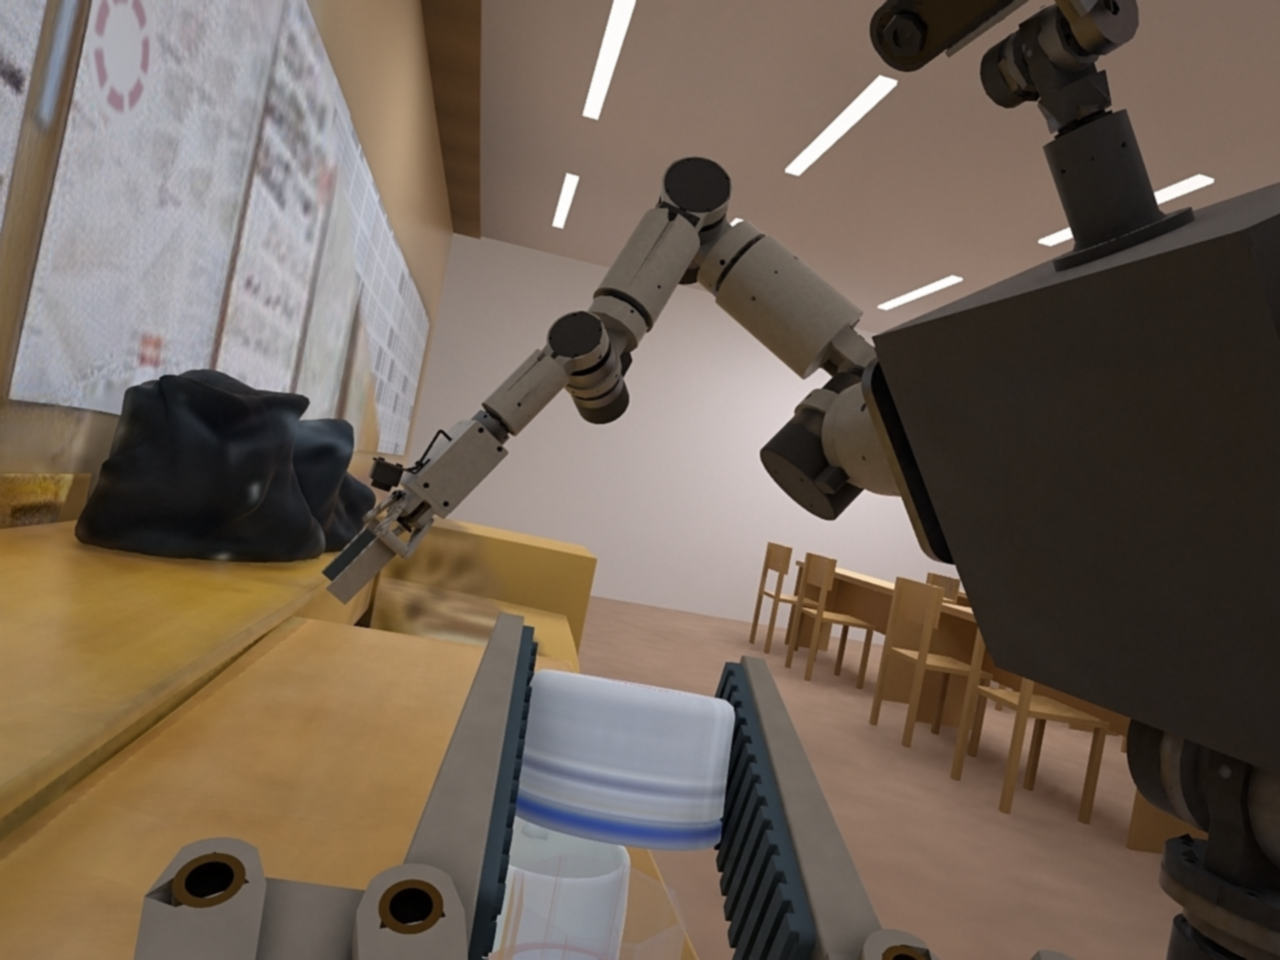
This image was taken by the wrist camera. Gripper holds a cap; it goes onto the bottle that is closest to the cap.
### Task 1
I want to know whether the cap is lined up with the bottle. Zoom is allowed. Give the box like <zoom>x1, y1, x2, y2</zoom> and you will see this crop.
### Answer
<zoom>400, 550, 800, 950</zoom>
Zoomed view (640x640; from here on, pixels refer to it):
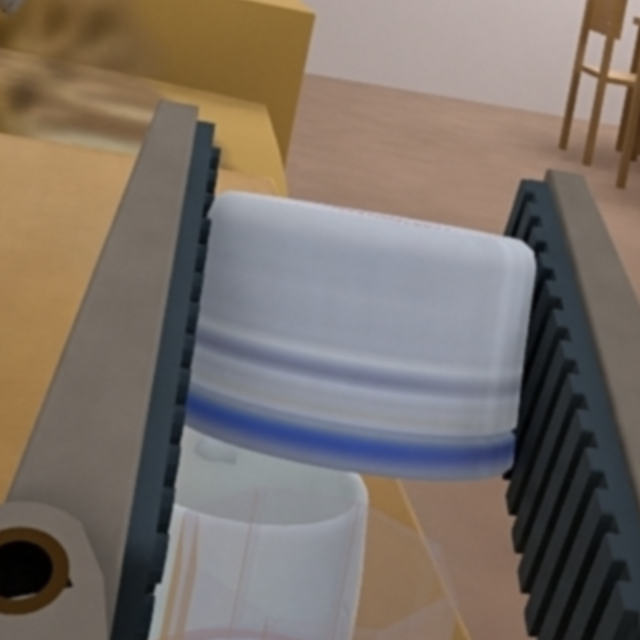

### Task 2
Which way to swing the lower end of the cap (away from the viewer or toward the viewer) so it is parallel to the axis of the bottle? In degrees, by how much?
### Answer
away, 11.6 degrees

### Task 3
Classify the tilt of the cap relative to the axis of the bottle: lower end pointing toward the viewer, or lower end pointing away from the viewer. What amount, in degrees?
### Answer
toward, 11.6 degrees

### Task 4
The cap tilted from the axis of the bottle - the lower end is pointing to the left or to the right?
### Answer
right

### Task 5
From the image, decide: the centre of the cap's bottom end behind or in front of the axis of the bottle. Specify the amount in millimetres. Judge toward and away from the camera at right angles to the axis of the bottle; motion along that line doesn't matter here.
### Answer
in front, 0.2 mm

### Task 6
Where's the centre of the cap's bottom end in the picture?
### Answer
(339, 433)

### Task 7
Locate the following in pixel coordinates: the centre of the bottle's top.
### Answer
(316, 555)

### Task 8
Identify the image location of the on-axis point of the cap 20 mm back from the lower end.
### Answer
(373, 224)

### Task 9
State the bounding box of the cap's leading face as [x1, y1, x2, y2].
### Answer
[165, 393, 512, 482]

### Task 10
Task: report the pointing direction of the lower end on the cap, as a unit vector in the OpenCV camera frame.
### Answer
[-0.16, 0.96, -0.22]

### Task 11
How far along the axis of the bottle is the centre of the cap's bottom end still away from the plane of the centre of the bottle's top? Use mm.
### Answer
12.0 mm

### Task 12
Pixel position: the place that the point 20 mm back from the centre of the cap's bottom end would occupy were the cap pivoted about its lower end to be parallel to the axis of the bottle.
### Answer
(378, 230)

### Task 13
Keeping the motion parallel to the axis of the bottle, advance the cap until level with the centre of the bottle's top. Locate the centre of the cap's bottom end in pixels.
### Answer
(315, 556)

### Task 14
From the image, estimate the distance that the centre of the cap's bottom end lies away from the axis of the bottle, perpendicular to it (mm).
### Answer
0.2 mm
